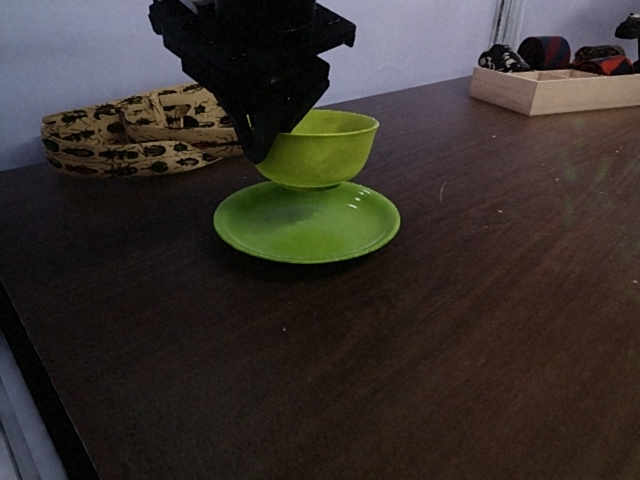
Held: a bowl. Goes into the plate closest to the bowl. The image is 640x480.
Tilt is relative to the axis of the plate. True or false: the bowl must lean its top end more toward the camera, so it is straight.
True
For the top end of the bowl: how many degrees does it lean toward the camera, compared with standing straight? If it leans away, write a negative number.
-5°
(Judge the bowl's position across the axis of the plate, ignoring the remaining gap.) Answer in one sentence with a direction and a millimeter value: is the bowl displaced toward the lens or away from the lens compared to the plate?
It is displaced 24 mm away from the lens.
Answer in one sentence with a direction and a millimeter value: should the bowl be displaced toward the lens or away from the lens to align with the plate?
It should be displaced 24 mm toward the lens.
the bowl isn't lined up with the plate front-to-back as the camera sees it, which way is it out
back, away from the camera
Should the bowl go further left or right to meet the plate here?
left
